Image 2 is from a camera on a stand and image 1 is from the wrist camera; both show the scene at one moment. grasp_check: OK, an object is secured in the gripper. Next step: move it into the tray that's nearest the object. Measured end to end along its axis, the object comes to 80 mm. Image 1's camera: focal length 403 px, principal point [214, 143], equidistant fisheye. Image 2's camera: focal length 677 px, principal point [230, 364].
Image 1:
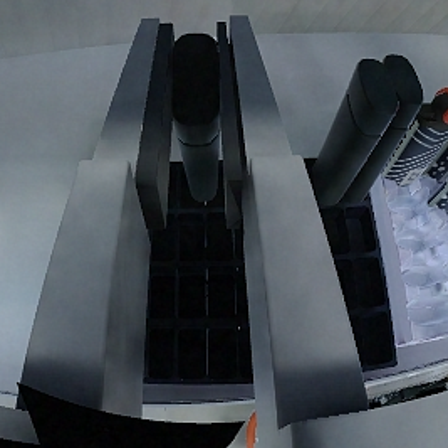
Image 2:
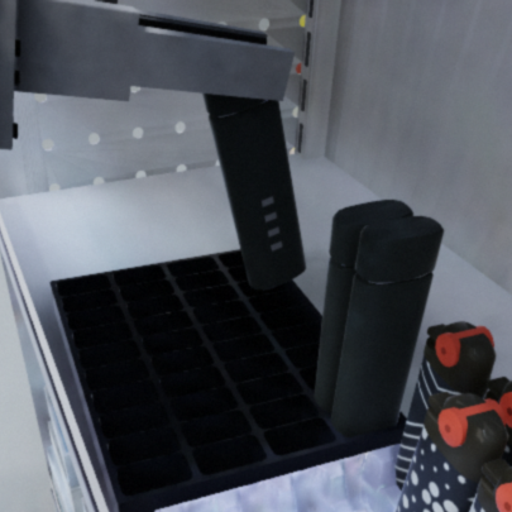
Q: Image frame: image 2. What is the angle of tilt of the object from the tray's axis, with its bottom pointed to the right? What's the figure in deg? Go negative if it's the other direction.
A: 12
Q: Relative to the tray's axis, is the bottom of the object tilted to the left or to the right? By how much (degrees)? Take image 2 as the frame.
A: 12° right
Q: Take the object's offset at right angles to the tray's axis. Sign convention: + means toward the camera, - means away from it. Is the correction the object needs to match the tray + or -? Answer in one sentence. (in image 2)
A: The correction is -.
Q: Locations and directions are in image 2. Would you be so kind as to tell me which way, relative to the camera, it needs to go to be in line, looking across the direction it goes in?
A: Away from the camera
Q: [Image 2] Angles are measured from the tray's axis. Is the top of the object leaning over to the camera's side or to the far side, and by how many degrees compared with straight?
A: To the camera's side, 7 degrees.
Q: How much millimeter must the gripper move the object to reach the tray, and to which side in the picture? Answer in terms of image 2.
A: 2.9 mm to the right
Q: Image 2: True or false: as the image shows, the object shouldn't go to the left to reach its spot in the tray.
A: True
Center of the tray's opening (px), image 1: [205, 185]
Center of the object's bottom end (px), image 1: [203, 174]
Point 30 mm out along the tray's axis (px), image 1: [202, 147]
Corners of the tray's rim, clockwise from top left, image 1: [100, 166], [311, 161], [318, 204], [94, 209]
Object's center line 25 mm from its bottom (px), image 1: [201, 155]
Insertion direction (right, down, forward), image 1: [0.02, 0.55, 0.83]
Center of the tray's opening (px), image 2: [283, 309]
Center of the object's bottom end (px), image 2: [277, 276]
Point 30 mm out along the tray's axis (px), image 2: [288, 240]
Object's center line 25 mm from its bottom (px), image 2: [266, 220]
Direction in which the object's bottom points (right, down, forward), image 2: [0.21, 0.69, 0.69]
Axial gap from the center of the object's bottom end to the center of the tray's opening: 0.0153 m
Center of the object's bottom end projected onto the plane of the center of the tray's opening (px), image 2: [275, 310]
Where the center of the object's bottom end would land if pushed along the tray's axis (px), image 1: [204, 192]
